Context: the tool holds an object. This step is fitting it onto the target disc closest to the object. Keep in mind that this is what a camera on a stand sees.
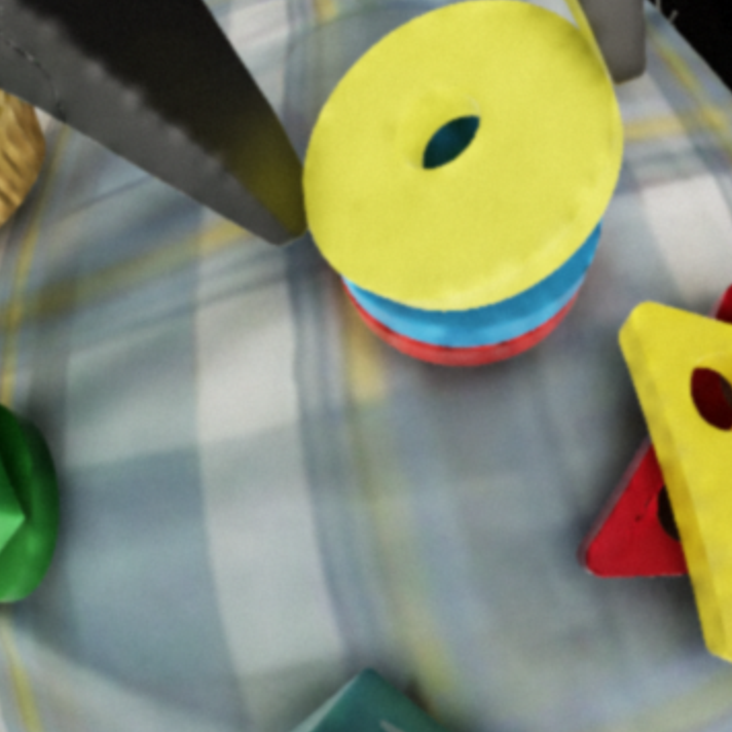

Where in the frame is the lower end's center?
(461, 153)
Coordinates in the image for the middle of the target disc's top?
(462, 197)
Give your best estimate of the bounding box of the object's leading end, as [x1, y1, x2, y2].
[334, 30, 623, 311]
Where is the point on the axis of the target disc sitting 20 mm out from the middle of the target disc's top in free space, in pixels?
(457, 101)
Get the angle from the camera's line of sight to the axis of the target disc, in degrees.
37 degrees
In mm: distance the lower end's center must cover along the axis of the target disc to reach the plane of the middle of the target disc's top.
11 mm
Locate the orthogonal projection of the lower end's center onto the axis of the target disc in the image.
(459, 150)
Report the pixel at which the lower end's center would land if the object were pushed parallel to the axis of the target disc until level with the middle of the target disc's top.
(463, 200)
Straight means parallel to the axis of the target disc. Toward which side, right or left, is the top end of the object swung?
left
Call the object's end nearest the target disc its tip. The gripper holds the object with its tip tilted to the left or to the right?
The tip is tilted to the right.
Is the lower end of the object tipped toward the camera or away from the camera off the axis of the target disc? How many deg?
Away, 11 degrees
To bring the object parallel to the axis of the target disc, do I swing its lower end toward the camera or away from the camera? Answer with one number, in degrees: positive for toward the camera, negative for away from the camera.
11
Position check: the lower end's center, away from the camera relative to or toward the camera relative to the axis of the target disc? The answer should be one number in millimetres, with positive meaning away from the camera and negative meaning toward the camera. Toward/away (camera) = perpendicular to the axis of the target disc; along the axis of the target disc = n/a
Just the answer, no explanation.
-1
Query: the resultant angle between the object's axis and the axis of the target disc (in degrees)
26 degrees
